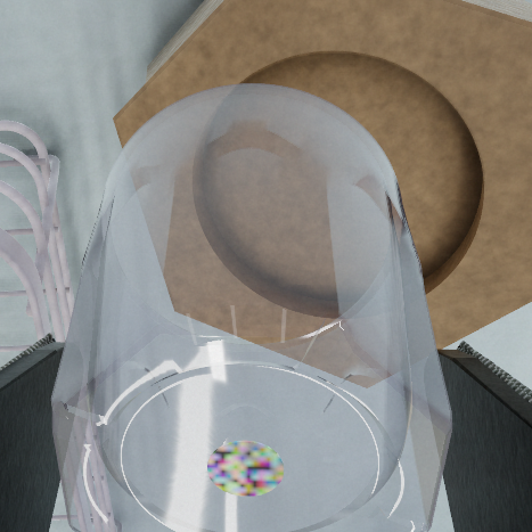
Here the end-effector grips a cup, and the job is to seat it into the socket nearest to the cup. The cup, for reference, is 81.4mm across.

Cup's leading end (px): (249, 229)
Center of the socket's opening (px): (328, 197)
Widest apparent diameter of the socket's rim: 293 px
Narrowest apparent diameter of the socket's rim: 266 px
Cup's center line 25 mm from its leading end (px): (248, 276)
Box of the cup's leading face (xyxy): [103, 82, 401, 348]
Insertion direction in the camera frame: [0.31, -0.48, 0.82]
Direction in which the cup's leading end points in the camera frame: [0.08, -0.50, 0.86]
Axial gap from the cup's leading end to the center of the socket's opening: 27 mm
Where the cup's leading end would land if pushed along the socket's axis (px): (270, 191)
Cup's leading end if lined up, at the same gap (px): (313, 237)
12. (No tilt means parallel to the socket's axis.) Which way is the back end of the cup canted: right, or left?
It's canted right.
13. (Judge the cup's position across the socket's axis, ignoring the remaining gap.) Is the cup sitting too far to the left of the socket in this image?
Yes
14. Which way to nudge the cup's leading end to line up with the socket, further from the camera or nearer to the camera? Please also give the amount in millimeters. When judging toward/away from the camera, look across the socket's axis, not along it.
6 mm nearer
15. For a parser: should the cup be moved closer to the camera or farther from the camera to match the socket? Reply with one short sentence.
It should be moved closer to the camera.
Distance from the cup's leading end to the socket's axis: 18 mm
